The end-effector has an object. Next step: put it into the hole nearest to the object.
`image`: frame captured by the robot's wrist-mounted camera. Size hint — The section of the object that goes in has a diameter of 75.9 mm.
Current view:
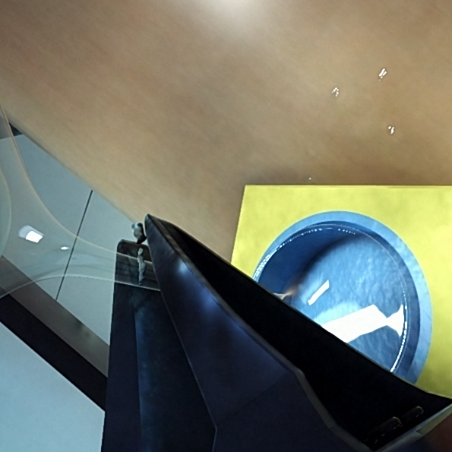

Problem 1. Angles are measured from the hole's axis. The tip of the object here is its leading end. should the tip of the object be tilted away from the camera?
no
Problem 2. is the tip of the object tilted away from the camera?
yes
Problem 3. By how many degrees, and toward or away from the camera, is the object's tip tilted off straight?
3 degrees, away from the camera.
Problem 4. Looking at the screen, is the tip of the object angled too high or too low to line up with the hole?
Too low
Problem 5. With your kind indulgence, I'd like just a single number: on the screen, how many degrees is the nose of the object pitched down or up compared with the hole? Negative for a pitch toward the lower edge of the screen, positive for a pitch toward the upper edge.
-5°
